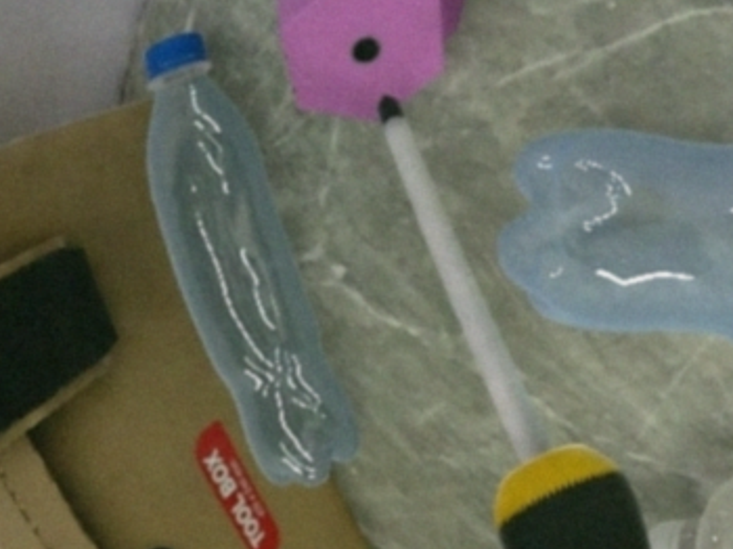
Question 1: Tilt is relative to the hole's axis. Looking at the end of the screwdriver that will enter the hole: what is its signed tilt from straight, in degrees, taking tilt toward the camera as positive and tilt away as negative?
5°
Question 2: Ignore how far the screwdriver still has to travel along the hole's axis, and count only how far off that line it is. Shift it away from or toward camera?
Toward
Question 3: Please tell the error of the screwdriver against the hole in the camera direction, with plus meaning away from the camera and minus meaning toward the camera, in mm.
+2.0 mm
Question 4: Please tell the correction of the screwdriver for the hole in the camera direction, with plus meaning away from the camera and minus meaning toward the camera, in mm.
-2.0 mm
